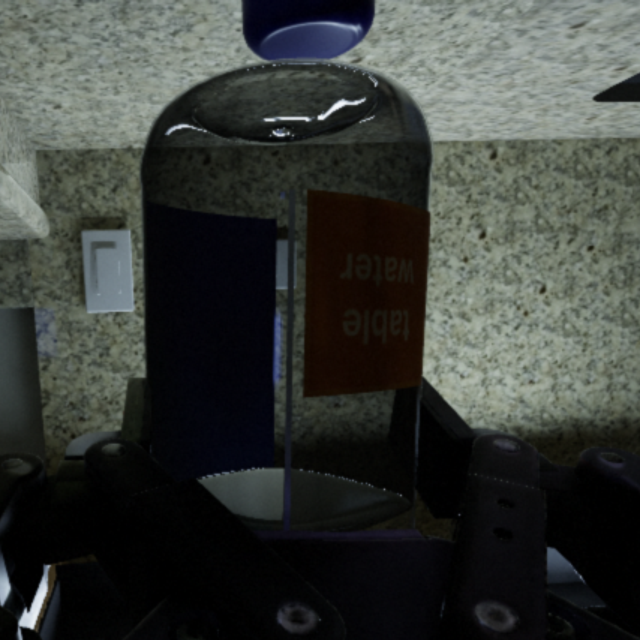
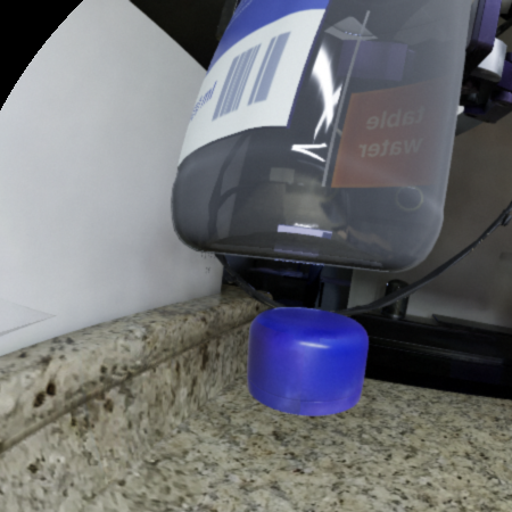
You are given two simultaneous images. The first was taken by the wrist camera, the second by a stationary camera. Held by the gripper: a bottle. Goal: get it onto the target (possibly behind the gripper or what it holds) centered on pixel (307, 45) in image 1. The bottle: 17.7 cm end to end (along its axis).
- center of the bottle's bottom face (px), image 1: [282, 104]
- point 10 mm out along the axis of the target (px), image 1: [307, 91]
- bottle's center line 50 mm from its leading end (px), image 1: [279, 315]
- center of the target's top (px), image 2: [311, 316]
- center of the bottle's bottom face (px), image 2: [296, 260]
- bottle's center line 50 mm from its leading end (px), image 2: [332, 82]
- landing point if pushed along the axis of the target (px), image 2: [289, 311]
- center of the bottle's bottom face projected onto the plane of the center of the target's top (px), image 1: [282, 44]

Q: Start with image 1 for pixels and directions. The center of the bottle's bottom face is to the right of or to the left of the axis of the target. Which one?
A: left

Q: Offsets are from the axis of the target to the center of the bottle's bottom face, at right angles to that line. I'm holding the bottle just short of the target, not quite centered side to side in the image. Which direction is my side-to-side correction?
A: Rightward.

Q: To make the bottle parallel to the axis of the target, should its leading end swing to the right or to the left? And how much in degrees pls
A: left, 1°

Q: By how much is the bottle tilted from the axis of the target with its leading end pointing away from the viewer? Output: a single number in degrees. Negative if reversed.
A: 1

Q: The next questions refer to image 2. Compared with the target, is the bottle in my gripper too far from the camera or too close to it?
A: It's too far from the camera.

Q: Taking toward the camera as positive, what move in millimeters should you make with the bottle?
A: 2.3 mm
